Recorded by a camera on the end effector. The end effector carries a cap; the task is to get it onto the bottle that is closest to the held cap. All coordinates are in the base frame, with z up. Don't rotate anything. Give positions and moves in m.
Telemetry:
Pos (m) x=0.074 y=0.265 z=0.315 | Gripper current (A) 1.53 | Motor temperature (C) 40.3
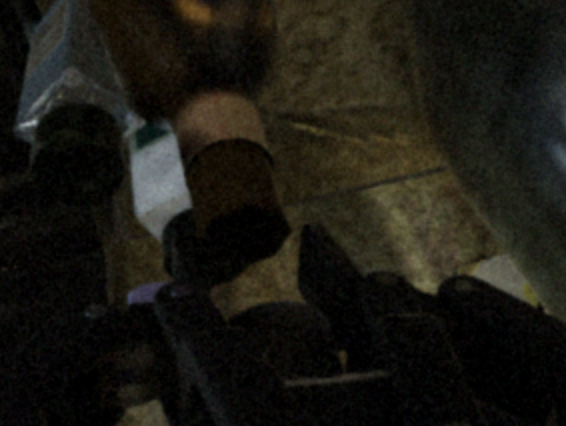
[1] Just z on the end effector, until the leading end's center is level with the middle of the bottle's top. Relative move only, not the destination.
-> x=0.000 y=0.000 z=-0.026
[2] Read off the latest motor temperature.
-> 40.3 C
